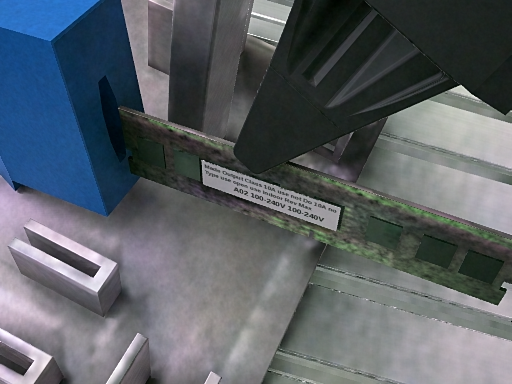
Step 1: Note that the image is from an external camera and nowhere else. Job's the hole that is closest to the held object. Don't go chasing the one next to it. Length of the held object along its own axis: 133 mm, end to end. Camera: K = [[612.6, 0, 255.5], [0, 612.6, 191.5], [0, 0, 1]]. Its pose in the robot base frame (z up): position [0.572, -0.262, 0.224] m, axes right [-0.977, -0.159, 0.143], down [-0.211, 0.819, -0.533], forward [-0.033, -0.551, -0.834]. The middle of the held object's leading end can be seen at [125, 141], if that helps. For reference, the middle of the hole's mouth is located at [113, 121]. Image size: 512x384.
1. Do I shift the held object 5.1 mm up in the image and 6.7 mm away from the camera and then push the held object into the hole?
No. That move goes the wrong way. Swing the held object's tail end 4° toward the camera, pivoting on its leading end. Shift the held object 5.1 mm up in the image and 6.7 mm toward the camera. Then push it straight in.
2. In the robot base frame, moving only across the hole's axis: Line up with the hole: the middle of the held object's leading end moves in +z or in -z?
+z
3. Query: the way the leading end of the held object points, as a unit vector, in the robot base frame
[0.95, -0.25, -0.16]
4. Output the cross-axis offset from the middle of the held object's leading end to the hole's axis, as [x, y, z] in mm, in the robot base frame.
[1.8, -0.7, 8.3]
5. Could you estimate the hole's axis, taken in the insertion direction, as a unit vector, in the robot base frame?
[0.93, -0.28, -0.23]
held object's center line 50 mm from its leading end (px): [257, 186]
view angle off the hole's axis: 57°
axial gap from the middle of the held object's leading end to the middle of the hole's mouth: 2.8 mm
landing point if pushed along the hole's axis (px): [119, 138]
